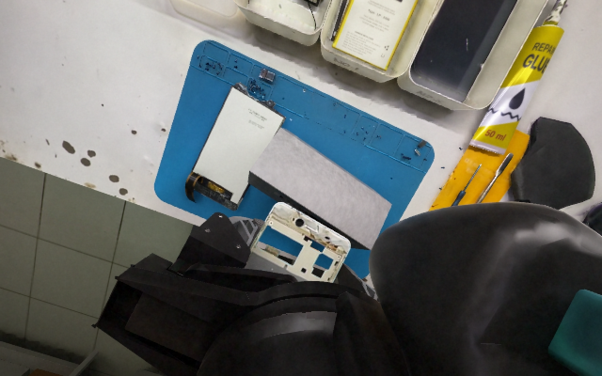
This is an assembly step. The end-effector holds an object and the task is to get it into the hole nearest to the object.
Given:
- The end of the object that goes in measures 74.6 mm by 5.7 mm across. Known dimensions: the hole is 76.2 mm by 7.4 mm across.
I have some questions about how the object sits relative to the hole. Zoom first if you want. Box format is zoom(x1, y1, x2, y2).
zoom(240, 160, 400, 320)
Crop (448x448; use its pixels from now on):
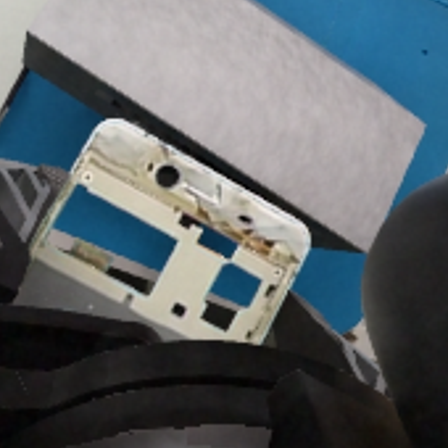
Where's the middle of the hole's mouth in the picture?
(209, 164)
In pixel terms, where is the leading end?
(213, 171)
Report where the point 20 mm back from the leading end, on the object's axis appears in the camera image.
(181, 230)
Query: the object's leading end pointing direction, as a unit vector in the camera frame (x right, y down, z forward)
[0.49, -0.86, 0.16]
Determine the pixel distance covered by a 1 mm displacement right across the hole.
3.1
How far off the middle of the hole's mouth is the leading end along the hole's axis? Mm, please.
5 mm
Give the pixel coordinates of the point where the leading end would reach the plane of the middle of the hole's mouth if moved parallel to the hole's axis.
(220, 157)
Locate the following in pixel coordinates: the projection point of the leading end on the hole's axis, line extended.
(202, 177)
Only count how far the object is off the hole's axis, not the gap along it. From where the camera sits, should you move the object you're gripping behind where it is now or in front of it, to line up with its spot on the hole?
Behind
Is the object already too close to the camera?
Yes
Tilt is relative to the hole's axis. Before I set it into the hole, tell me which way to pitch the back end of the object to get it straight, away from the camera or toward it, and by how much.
Toward the camera by 9.0°
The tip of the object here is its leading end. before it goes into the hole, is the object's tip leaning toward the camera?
yes
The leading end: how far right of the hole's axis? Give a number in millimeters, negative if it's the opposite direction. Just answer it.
2
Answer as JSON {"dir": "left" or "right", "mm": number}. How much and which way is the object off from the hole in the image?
{"dir": "right", "mm": 2}
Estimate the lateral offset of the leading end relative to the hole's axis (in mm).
15
